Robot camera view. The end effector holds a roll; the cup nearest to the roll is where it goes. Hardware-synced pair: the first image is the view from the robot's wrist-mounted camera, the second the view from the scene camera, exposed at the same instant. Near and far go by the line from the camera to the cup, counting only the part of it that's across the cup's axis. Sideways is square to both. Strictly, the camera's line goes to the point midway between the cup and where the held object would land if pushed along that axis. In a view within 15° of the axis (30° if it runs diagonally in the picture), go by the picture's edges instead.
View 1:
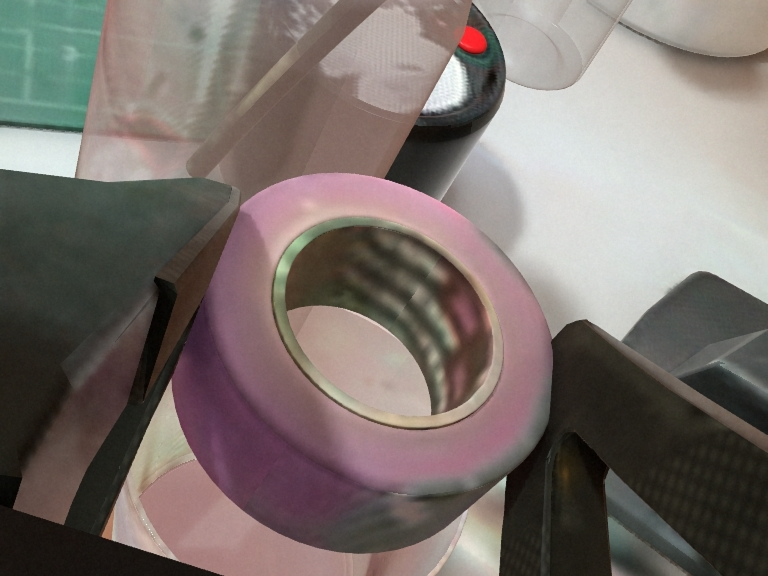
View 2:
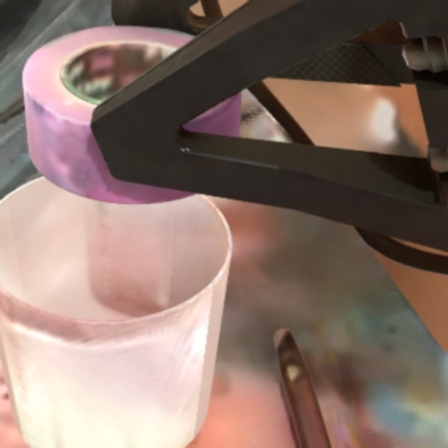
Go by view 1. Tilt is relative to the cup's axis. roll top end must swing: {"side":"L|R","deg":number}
{"side":"L","deg":2.6}
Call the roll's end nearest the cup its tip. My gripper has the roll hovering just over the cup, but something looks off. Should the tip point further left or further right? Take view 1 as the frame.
Further right.
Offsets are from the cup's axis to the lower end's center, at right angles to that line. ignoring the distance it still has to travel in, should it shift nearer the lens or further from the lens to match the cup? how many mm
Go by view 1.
further from the lens, 6.6 mm
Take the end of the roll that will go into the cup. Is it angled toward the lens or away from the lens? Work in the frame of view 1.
Toward the lens
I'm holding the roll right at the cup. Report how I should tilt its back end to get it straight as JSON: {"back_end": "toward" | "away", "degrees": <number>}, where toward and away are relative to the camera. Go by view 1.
{"back_end": "toward", "degrees": 1.8}
